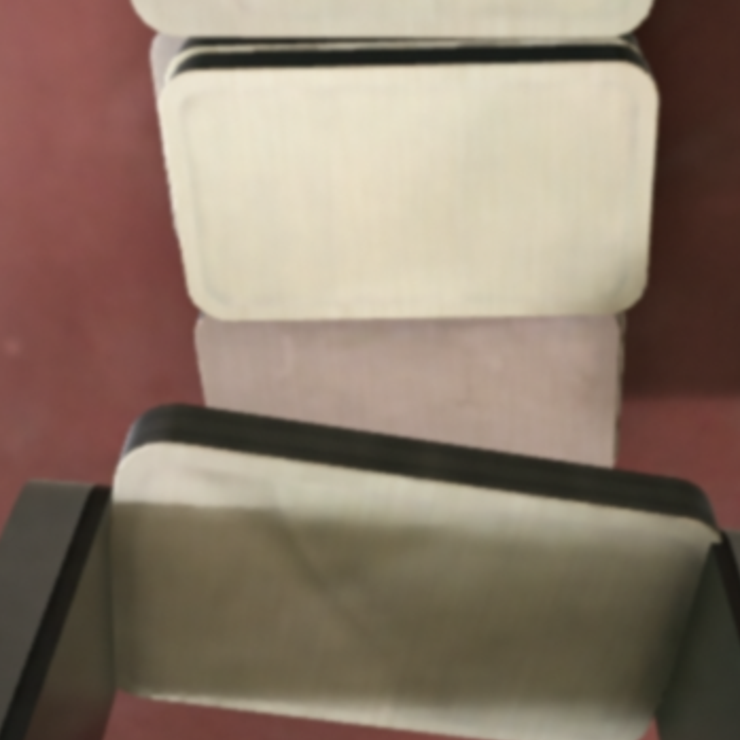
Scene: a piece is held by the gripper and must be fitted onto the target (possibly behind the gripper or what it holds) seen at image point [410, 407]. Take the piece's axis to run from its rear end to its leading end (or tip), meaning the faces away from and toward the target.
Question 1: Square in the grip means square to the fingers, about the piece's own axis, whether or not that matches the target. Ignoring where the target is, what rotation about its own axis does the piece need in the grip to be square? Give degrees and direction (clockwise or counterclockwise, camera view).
6° counterclockwise

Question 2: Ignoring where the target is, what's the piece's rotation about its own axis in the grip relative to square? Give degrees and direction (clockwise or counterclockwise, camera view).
6° clockwise

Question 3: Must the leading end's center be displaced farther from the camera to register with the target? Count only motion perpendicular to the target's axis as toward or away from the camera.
yes

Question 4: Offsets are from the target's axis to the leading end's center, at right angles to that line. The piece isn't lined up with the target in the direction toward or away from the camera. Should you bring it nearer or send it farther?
Farther

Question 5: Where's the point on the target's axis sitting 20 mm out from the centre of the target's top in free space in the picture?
[403, 534]

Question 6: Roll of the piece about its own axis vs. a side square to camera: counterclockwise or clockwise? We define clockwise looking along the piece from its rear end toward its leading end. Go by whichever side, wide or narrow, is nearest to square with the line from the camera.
clockwise

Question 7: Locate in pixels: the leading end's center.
[404, 568]

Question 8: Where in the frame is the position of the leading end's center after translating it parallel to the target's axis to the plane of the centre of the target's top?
[418, 326]

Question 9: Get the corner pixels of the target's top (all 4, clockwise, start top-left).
[186, 307], [624, 298], [614, 497], [220, 504]

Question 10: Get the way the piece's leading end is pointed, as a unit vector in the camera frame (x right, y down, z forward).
[-0.01, -0.49, 0.87]

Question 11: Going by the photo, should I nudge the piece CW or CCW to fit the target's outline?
Nudge it 14° CCW.

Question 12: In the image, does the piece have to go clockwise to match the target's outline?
No.
